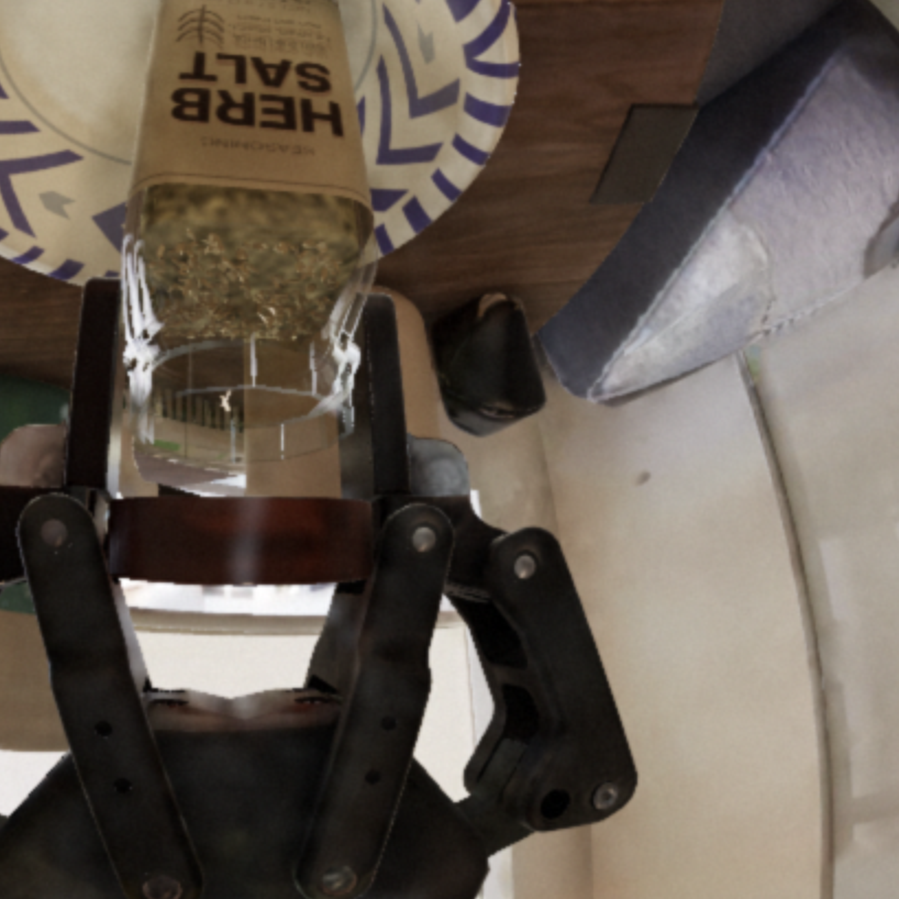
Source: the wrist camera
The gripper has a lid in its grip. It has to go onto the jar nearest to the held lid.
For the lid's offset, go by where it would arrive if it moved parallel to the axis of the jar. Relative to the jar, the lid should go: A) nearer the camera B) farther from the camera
A
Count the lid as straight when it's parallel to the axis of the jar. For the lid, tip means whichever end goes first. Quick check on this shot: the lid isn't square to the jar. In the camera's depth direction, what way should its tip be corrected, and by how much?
Away from the camera, 10°
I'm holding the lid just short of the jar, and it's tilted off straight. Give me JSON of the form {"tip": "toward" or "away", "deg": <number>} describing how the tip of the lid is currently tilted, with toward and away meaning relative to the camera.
{"tip": "toward", "deg": 10}
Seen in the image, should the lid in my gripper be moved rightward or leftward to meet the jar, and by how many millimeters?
Rightward, 0.6 mm
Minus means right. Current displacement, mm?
0.6 mm
